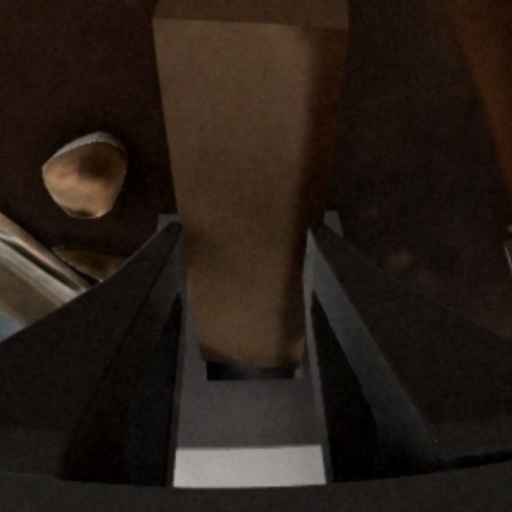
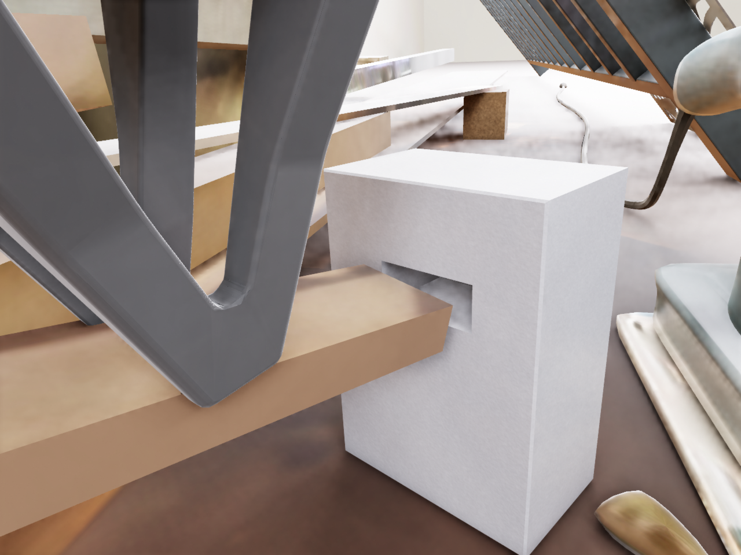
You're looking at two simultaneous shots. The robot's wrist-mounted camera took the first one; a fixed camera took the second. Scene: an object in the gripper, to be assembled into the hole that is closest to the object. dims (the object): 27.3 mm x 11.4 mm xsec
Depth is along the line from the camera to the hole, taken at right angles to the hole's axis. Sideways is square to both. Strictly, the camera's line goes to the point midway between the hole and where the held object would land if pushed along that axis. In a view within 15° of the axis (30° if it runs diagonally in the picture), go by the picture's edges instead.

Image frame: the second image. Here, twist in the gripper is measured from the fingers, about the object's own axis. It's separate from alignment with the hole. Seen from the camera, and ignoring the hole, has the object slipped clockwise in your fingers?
Yes
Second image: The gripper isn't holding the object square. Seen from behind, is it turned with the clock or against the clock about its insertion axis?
It's turned with the clock.
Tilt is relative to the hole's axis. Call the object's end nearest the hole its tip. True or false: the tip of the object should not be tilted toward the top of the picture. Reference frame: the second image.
False
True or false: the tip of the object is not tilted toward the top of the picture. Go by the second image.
True
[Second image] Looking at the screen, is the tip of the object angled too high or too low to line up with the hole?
Too low
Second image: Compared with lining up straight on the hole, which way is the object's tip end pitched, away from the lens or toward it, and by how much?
Away from the lens, 6°
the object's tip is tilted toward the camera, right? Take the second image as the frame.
no
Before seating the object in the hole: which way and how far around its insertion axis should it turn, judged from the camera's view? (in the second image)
counterclockwise 8°
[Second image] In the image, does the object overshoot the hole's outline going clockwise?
Yes.
